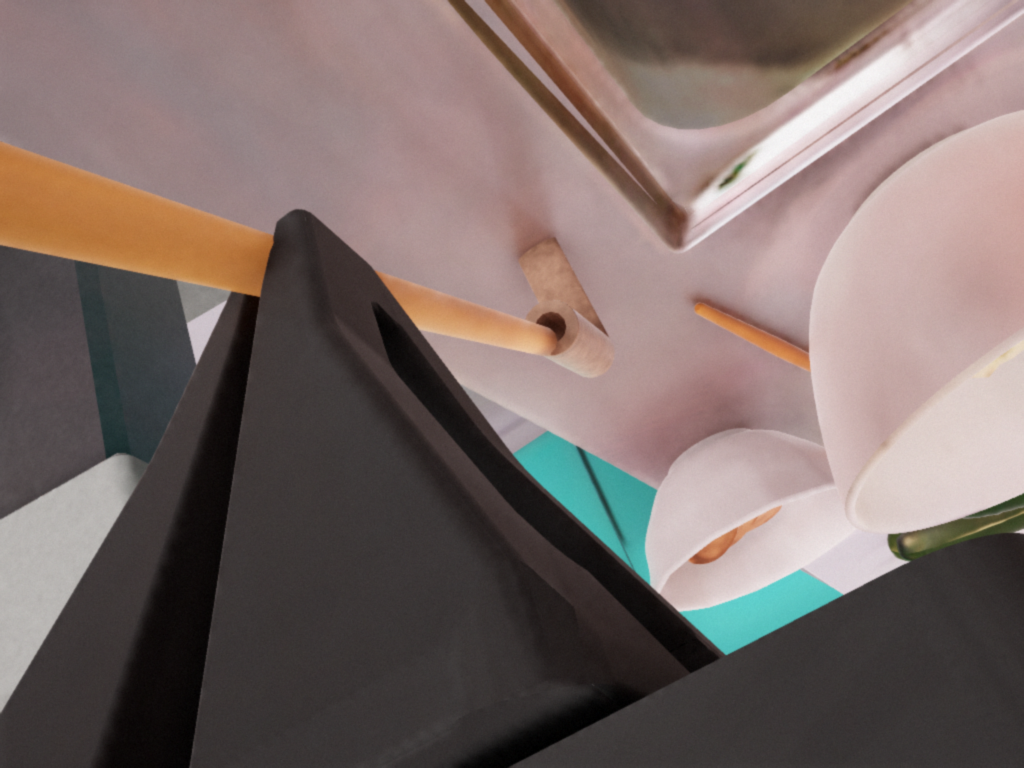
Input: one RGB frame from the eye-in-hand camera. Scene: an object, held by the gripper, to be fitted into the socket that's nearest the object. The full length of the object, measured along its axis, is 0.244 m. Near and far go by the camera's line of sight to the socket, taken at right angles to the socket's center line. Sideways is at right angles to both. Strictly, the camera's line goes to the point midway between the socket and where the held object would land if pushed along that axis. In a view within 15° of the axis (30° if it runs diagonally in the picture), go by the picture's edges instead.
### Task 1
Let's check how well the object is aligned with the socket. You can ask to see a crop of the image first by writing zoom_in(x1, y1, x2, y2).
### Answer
zoom_in(490, 300, 600, 410)
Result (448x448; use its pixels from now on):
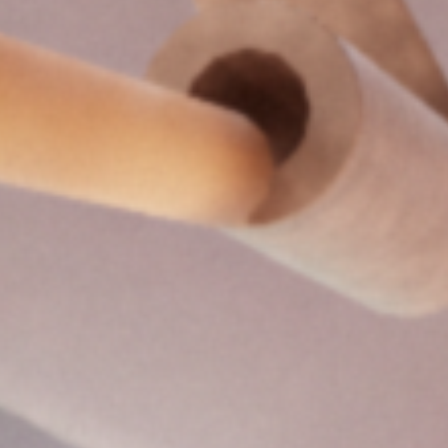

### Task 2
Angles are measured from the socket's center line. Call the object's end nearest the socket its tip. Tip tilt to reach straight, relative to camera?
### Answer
3° toward the camera.

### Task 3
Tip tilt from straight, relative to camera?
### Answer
3° away from the camera.

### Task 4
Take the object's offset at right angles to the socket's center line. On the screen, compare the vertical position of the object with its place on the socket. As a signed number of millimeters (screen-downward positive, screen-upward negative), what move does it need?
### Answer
-4 mm

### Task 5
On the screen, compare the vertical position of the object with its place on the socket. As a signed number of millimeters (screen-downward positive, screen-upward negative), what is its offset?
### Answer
+4 mm

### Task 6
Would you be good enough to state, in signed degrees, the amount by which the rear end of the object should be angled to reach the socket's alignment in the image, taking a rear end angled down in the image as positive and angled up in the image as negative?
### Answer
-4°

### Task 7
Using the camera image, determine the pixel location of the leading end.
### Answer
[219, 169]

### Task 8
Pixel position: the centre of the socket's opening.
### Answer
[246, 112]

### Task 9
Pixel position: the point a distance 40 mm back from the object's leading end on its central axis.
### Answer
[25, 116]

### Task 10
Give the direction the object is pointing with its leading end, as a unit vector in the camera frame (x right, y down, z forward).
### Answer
[0.27, 0.02, 0.96]

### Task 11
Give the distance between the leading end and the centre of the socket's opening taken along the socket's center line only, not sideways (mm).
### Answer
1 mm

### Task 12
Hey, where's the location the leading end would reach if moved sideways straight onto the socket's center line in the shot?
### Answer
[241, 109]

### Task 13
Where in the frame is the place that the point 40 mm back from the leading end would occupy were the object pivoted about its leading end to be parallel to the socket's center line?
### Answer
[13, 50]

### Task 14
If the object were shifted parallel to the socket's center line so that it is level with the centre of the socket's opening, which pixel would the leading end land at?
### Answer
[224, 172]
